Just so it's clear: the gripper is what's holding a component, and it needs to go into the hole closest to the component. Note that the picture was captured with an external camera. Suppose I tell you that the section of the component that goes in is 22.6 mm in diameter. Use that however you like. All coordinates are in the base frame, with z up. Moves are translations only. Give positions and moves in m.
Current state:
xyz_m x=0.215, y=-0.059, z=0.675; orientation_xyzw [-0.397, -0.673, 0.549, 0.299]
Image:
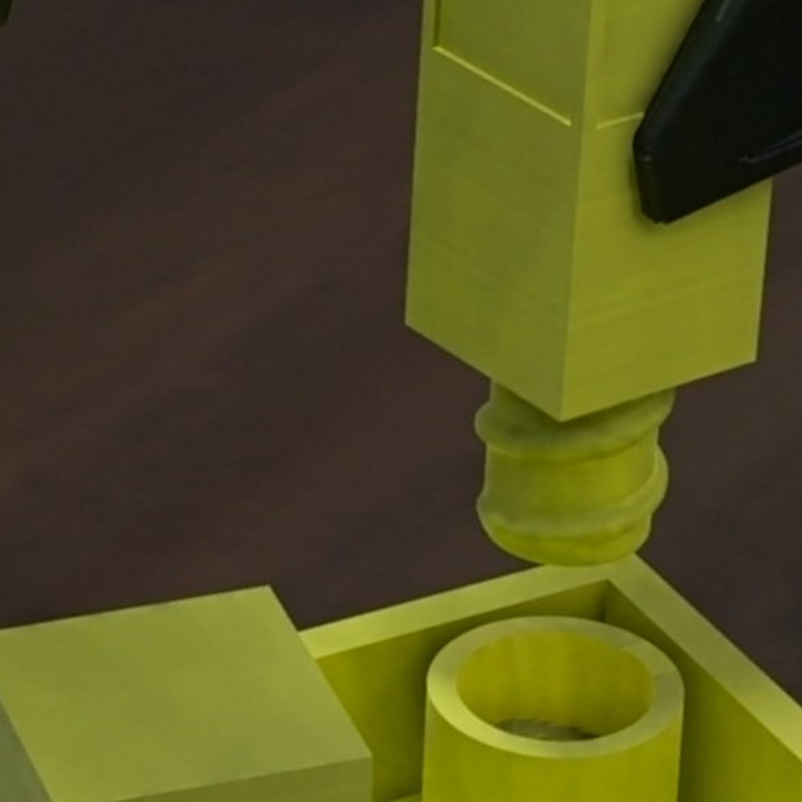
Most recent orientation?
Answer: [-0.397, -0.673, 0.549, 0.299]
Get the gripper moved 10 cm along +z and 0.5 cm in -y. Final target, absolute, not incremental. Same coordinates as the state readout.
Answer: x=0.215, y=-0.064, z=0.775
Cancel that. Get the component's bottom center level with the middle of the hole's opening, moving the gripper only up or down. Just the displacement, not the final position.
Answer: x=0.000, y=0.000, z=-0.025
